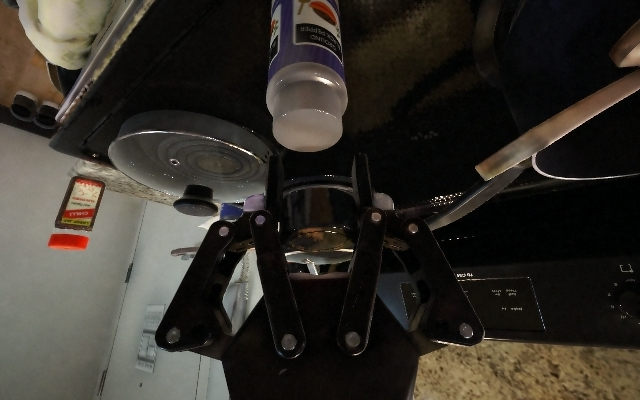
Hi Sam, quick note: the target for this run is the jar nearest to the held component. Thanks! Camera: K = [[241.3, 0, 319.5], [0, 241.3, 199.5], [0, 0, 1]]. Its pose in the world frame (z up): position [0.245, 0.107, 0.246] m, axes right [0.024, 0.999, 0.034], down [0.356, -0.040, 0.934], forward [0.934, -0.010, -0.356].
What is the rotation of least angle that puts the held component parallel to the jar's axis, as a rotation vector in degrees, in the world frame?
[1, 8, 0]
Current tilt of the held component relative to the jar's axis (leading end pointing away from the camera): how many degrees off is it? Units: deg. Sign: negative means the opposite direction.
8
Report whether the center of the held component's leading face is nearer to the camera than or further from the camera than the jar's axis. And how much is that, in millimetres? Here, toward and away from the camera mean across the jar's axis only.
Further, 23.0 mm
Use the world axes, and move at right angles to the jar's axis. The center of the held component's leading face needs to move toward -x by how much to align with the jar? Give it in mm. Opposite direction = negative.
23.2
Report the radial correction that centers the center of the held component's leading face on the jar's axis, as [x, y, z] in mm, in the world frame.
[-23.2, -3.9, 0.0]
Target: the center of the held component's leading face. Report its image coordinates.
[318, 206]
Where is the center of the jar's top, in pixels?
[307, 133]
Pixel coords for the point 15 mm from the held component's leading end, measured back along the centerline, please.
[318, 230]
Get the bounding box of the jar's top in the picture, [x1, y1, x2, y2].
[272, 108, 342, 152]
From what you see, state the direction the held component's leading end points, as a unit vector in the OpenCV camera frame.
[-0.04, -0.88, 0.48]
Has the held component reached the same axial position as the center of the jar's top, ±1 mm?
No
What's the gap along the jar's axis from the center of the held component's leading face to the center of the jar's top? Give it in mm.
35.4 mm
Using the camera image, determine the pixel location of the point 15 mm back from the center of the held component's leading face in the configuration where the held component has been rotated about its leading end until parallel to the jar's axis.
[318, 231]
